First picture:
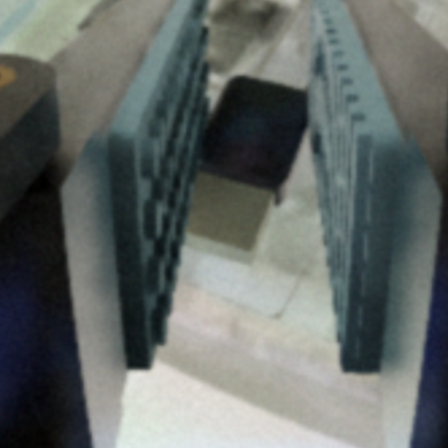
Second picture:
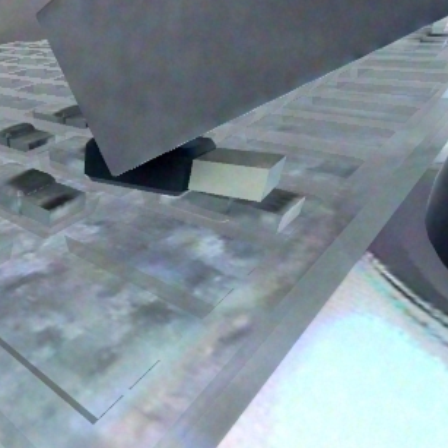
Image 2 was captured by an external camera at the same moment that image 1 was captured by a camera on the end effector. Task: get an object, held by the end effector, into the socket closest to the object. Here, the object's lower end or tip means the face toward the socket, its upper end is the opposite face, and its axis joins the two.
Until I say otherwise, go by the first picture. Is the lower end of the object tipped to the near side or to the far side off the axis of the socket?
Far side
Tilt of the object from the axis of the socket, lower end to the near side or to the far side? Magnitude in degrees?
Far side, 4°
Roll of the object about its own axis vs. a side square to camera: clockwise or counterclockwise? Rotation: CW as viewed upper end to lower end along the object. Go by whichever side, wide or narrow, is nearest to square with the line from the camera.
Clockwise
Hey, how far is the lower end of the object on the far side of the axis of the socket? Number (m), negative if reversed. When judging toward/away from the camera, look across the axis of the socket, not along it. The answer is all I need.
-0.0012
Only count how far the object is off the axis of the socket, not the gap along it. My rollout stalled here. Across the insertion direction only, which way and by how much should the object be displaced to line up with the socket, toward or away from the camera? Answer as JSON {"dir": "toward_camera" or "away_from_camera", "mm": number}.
{"dir": "away_from_camera", "mm": 1.2}
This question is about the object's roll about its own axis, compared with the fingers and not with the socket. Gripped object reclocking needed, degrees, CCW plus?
+18°
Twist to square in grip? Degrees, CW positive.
-18°
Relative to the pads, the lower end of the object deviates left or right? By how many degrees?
Right, 1°
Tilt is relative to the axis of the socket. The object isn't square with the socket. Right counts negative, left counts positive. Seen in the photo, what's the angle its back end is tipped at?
-9°
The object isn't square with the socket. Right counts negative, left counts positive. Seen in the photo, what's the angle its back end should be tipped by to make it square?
9°
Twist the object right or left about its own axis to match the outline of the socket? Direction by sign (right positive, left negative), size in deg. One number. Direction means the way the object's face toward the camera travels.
-9
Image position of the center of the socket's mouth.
(271, 210)
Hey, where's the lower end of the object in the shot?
(244, 178)
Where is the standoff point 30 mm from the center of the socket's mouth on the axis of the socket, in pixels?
(234, 93)
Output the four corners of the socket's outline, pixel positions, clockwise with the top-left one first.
(266, 117), (367, 147), (276, 320), (167, 274)
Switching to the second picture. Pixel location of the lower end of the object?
(172, 185)
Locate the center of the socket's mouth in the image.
(155, 241)
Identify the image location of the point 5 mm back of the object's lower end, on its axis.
(177, 154)
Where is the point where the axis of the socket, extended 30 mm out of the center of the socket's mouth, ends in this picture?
(176, 68)
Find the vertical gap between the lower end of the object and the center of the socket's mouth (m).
0.0126 m
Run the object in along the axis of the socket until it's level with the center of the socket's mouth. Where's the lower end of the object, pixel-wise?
(164, 247)
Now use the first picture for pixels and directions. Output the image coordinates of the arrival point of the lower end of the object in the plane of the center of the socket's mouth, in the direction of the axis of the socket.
(259, 221)
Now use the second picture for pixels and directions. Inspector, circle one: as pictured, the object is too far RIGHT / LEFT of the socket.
Right
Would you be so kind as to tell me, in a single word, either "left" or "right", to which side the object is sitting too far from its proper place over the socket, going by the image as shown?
right
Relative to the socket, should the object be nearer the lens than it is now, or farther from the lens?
Farther
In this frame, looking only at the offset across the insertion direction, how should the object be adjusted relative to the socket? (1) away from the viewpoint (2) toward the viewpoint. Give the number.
1
